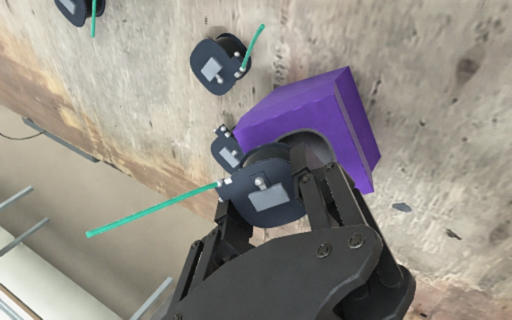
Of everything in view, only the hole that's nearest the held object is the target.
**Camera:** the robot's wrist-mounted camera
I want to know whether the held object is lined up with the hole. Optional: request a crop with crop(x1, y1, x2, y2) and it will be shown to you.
crop(190, 70, 410, 290)
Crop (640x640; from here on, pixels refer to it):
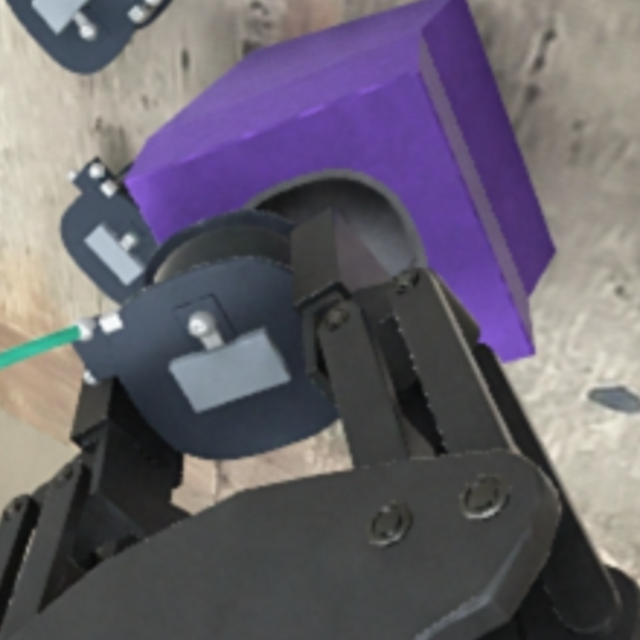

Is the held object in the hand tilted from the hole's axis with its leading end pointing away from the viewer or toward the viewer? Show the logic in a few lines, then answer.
Leading end at [241, 294]
50 mm back along its center line: [212, 492]
If it were straight, that would be at [182, 494]
The difference has a component of 7.7 px toward the viewer
At about 5.6 px/mm, that's 7.7 / 5.6 = 1.4 mm
Its back end leans asin(1.4 / 50) = 2° that way, so its leading end points away from the viewer
So: away

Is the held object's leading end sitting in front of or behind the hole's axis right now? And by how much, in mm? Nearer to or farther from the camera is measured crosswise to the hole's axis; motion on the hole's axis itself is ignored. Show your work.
Leading end at [241, 294], hole at [327, 258]
Gap along the axis ≈ 22.1 mm
Pushed straight in, it lands at [259, 232]
Its miss has a component of 10.2 px toward the viewer
Scale that way ≈ 4.59 px/mm
Offset = 10.2 / 4.59 = 2.2 mm
So: in front, 2.2 mm

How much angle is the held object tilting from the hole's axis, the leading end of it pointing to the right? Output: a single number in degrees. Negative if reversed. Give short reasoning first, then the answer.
Leading end at [241, 294]
50 mm back along its center line: [212, 492]
If it were straight, that would be at [182, 494]
The difference has a component of 28.7 px to the right
At about 7.62 px/mm, that's 28.7 / 7.62 = 3.8 mm
Its back end leans asin(3.8 / 50) = 4° that way, so its leading end points to the left
So: -4
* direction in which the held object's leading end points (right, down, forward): [0.12, -0.49, 0.86]
